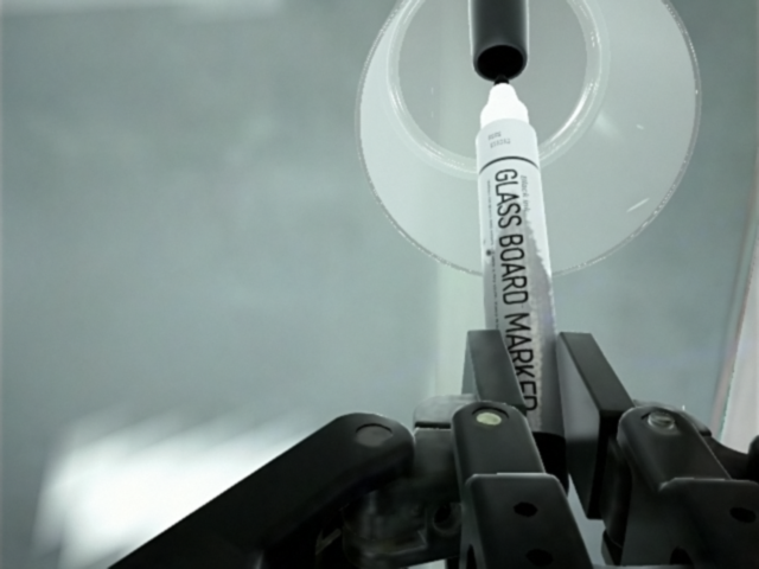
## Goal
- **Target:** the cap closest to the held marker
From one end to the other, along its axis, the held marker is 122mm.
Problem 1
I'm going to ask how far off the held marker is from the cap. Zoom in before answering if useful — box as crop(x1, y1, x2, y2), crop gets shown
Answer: crop(420, 0, 580, 160)
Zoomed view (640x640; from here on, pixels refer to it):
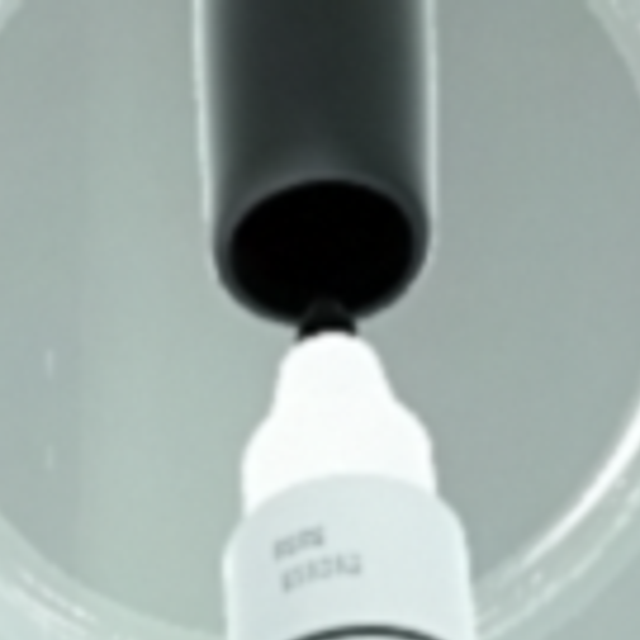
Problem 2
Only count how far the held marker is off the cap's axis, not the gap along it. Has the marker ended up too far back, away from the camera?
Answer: No
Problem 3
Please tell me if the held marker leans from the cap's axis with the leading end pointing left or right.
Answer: left
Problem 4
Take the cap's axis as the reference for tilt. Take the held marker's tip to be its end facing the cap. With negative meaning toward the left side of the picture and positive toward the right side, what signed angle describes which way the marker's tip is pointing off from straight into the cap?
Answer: -2°
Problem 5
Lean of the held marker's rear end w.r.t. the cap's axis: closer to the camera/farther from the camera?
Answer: closer
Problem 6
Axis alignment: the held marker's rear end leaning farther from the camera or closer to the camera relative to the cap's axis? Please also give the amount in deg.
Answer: closer, 2°
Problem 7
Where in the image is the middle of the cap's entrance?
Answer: (321, 251)
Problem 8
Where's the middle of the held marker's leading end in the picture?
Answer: (324, 303)
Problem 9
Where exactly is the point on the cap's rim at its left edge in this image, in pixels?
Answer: (227, 258)
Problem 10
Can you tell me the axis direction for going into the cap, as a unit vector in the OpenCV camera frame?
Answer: [0.05, -0.86, 0.51]
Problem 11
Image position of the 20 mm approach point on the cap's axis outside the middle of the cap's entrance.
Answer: (328, 458)
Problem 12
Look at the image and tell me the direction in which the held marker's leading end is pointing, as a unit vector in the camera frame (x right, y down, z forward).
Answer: [0.03, -0.84, 0.55]
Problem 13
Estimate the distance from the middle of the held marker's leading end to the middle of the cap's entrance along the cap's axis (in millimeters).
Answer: 9.4 mm
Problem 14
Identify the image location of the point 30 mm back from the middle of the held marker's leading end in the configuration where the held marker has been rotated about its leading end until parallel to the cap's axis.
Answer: (335, 639)
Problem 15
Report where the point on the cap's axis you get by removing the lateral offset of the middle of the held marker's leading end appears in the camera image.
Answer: (324, 346)
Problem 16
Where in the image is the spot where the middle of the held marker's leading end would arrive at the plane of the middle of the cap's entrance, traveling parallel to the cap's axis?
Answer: (320, 207)
